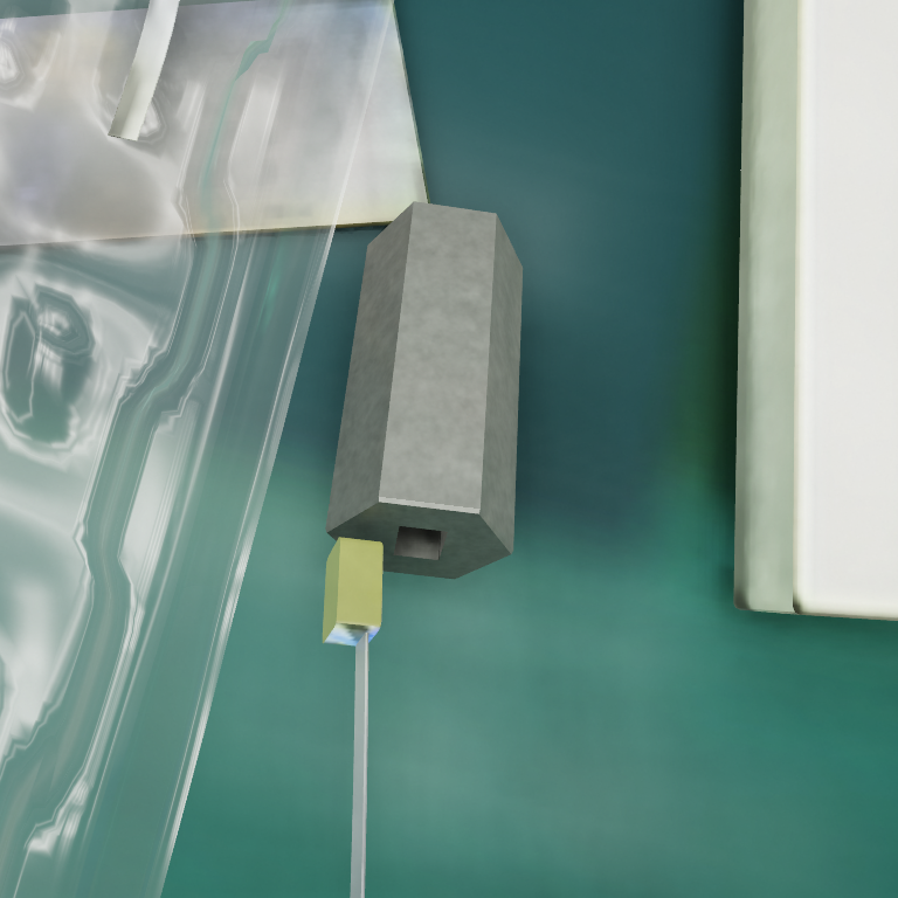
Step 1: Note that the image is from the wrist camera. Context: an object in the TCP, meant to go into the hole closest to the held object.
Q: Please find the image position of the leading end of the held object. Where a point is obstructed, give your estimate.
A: (354, 549)

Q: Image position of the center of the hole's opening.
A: (419, 543)

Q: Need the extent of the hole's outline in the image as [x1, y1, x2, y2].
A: [393, 525, 447, 560]

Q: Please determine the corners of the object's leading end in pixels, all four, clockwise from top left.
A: (340, 534), (383, 539), (367, 564), (326, 559)

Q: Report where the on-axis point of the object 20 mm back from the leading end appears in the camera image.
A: (348, 707)

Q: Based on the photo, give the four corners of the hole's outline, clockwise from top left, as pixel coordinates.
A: (399, 525), (447, 531), (438, 560), (393, 554)

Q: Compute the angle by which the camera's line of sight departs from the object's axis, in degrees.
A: 67

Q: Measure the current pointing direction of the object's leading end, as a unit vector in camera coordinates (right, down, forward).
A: [-0.01, -0.87, 0.49]

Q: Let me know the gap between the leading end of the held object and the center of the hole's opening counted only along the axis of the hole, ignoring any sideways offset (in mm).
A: 3.3

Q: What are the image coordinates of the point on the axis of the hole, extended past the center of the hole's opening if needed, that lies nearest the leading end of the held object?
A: (417, 566)

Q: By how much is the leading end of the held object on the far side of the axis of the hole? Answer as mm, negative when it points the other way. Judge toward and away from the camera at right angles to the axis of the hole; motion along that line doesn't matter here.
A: -3.3

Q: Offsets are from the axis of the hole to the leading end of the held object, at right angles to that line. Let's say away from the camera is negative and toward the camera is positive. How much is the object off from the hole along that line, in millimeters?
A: +3.3 mm

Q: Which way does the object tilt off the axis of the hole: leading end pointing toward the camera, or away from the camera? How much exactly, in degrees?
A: 1° toward

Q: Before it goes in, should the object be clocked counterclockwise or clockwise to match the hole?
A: counterclockwise

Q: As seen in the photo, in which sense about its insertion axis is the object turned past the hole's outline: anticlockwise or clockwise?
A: clockwise
